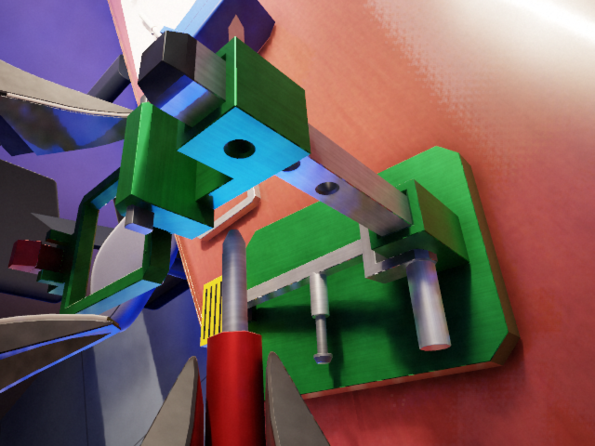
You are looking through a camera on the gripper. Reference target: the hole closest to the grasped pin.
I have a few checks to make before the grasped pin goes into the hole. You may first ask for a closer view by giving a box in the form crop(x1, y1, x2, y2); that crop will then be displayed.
crop(70, 80, 370, 380)
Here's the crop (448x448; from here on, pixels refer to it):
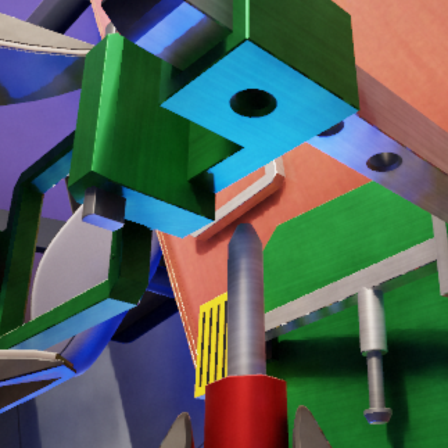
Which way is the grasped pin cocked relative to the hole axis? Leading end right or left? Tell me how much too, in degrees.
0°
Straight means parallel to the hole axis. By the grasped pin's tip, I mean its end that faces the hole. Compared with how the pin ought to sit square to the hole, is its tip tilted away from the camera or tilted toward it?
Away from the camera
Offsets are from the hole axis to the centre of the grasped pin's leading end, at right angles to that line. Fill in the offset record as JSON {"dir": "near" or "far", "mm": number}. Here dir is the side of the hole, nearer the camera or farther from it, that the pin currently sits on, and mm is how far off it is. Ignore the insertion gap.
{"dir": "far", "mm": 7.7}
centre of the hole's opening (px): (253, 102)
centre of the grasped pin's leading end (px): (245, 225)
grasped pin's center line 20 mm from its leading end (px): (246, 332)
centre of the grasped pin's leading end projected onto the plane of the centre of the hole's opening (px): (244, 127)
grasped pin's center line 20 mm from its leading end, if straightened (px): (245, 335)
